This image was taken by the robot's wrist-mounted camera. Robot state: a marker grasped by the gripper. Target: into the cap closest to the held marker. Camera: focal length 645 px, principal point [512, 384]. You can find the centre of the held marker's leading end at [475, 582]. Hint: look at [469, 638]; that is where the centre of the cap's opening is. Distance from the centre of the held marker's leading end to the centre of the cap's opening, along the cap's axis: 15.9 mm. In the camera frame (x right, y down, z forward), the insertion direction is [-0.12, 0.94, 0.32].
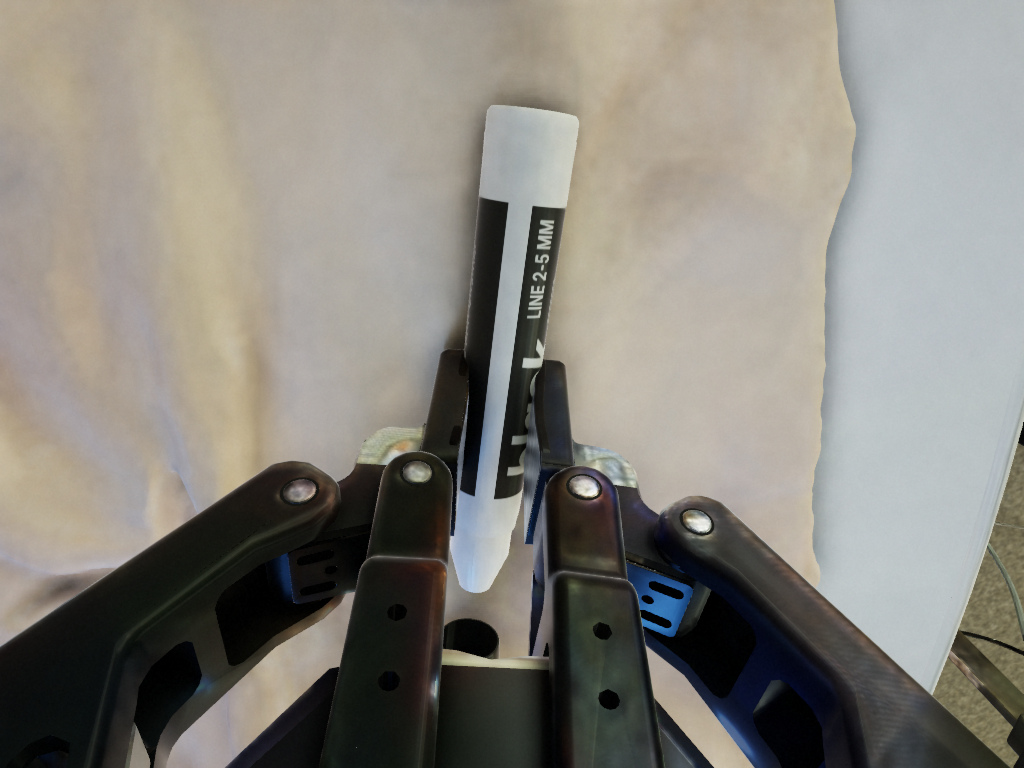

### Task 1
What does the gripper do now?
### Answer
Shift the marker 2 mm to the near side. Then guide it straight in.

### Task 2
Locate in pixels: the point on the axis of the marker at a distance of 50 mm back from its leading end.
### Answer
[498, 395]

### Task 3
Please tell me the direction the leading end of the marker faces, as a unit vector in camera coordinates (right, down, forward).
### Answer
[-0.12, 0.94, 0.33]

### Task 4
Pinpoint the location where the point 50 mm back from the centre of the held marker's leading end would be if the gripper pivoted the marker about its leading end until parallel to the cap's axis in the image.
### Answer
[496, 394]

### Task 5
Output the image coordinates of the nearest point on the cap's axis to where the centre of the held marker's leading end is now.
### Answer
[475, 586]

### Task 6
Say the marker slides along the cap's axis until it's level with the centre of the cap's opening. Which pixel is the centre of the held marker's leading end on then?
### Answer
[469, 634]
